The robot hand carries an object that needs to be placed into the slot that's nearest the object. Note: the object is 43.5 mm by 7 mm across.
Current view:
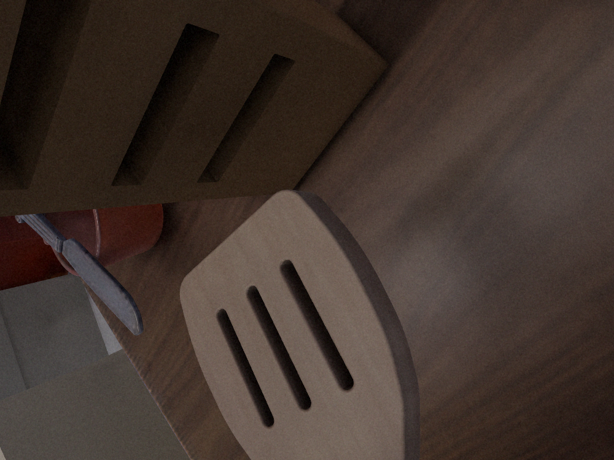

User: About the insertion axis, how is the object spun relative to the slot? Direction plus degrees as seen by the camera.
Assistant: CW 4°
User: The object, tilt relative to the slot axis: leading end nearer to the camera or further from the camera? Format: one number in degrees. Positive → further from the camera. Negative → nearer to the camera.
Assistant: 0
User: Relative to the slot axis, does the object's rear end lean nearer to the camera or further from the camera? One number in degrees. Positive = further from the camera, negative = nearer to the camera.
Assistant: 0
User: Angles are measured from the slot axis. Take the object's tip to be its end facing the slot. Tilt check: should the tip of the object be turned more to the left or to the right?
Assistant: left
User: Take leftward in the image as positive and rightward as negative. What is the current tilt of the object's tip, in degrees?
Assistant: -10°
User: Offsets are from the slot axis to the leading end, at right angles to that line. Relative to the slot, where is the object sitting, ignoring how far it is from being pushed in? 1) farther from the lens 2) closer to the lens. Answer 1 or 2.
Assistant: 2
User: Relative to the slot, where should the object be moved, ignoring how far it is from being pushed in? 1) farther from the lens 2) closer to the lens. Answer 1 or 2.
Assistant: 1
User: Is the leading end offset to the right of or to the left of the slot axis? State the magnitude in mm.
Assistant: 2.8 mm left
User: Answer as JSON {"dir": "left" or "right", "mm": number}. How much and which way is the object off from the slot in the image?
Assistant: {"dir": "left", "mm": 2.8}
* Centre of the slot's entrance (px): x=161, y=116
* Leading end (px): x=236, y=238
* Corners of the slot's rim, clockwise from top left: x=186, y=22, x=220, y=34, x=142, y=184, x=110, y=186
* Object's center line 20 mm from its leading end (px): x=278, y=324
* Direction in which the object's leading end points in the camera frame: [-0.46, -0.83, 0.31]
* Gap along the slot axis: 36.7 mm
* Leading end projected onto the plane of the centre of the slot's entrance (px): x=149, y=120
